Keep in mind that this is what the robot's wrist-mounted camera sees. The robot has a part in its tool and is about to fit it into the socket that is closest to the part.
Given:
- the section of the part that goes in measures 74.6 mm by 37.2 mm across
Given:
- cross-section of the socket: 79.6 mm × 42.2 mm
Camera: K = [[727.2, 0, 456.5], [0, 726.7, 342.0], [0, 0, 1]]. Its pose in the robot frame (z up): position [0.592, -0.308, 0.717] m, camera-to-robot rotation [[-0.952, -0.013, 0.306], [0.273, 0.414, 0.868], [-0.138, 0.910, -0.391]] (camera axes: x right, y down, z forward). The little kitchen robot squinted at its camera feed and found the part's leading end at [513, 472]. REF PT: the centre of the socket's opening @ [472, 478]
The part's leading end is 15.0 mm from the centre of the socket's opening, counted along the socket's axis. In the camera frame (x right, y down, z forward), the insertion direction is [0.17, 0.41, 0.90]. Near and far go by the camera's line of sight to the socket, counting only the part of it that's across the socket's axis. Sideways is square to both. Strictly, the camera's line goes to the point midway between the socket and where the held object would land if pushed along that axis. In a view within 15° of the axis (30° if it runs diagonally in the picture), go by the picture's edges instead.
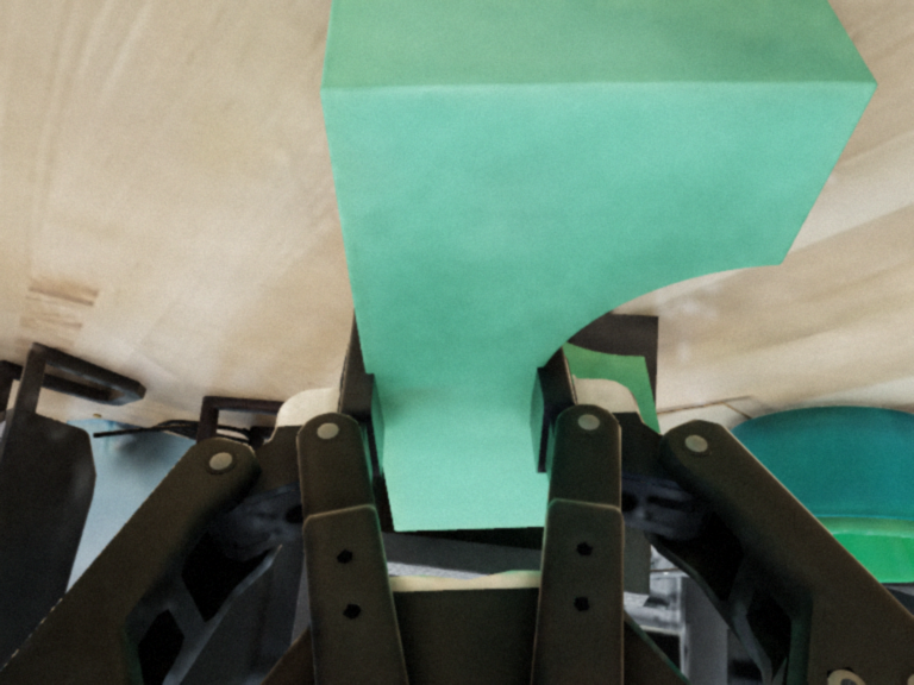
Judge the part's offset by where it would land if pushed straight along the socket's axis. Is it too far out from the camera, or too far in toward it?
Too far in toward the camera, 8.7 mm.
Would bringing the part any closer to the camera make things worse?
Yes
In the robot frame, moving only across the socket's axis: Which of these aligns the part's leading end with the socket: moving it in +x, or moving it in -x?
+x
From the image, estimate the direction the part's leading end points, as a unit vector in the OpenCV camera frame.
[-0.01, 0.59, 0.81]
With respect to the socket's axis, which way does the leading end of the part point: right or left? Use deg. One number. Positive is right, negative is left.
-14
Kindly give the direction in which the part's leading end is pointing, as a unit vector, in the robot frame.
[0.24, 0.94, 0.22]
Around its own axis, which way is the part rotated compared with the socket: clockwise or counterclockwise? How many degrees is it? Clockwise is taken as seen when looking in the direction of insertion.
Counterclockwise, 11 deg
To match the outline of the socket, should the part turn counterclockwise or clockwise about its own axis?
Clockwise
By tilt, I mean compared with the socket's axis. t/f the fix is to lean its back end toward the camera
true
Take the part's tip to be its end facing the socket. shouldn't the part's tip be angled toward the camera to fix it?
no
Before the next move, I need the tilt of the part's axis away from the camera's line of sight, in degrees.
27 deg
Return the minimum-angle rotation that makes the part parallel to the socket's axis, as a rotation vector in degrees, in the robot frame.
[-13, 1, 8]
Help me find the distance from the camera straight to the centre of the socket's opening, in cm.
25.0 cm
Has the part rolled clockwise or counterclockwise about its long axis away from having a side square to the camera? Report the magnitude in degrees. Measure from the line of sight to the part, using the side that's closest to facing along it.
Counterclockwise, 12 deg
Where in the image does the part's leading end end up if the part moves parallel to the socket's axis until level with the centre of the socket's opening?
[518, 483]
